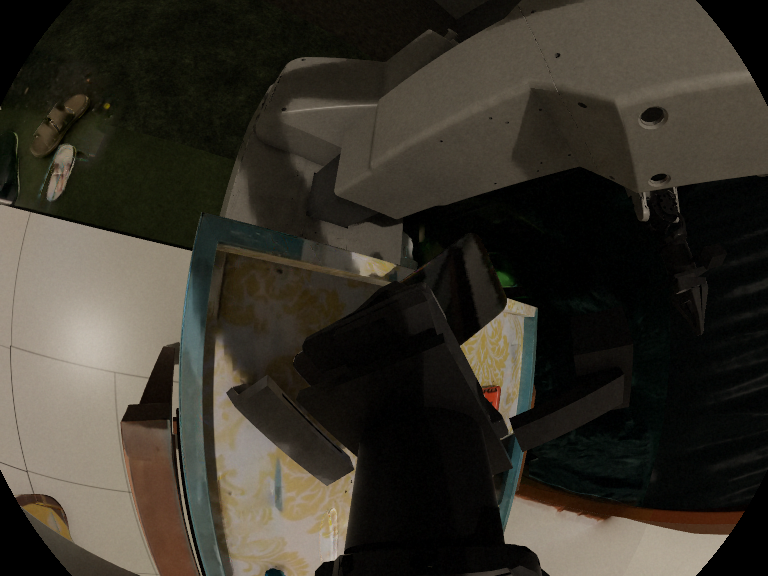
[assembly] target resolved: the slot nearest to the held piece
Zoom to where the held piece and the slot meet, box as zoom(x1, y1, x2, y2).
zoom(180, 160, 590, 570)
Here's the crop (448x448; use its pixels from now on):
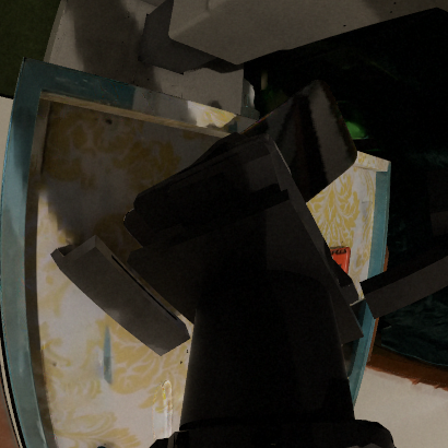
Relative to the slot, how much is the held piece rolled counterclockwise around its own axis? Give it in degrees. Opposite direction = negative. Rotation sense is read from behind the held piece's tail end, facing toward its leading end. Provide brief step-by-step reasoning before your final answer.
Across its leading end, its midline runs from [122, 225] to [178, 284]
Matched to the slot, that would run from [122, 225] to [178, 284]
So it's rolled about 0°
Final answer: 0
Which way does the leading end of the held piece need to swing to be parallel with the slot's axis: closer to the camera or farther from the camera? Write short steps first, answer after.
If it were straight, the held piece would be seen about 78° from end-on
It's seen about 74° from end-on
Its tail end leans 78 - 74 = 4° closer to the camera, so its leading end points farther from the camera
Final answer: Closer
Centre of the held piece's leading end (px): [152, 257]
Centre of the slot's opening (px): [146, 291]
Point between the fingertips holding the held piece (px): [257, 182]
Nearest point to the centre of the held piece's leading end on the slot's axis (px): [167, 278]
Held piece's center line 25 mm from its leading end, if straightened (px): [182, 237]
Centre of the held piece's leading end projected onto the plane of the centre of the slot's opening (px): [131, 271]
